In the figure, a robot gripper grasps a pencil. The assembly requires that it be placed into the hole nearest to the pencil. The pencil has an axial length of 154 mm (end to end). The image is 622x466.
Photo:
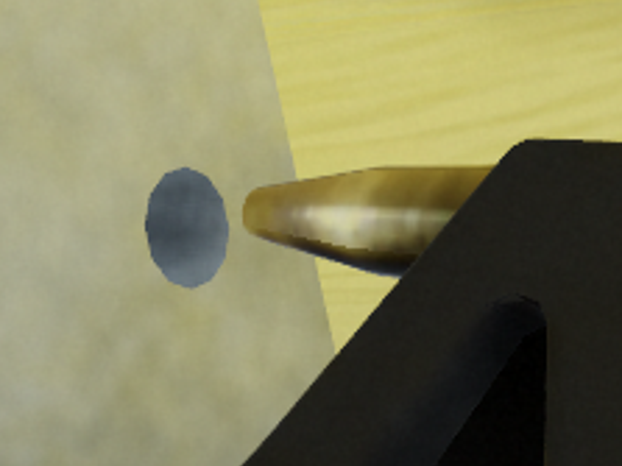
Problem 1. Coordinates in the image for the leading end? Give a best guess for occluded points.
[259, 212]
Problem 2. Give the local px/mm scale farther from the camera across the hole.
6.6
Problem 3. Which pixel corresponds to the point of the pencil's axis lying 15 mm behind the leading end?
[380, 219]
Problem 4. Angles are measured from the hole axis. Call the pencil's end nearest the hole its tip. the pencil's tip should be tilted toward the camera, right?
yes
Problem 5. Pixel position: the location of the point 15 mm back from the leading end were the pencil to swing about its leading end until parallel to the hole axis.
[386, 192]
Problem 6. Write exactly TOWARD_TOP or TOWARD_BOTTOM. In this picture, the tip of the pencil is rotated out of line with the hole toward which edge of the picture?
TOWARD_TOP
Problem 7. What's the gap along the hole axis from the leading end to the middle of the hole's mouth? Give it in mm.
12.7 mm
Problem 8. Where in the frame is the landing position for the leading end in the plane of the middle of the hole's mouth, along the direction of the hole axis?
[162, 227]
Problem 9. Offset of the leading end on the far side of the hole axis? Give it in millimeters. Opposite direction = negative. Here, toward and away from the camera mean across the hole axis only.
-3.9
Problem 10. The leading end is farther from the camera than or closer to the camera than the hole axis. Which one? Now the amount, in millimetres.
closer, 3.9 mm
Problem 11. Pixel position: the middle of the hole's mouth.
[188, 227]
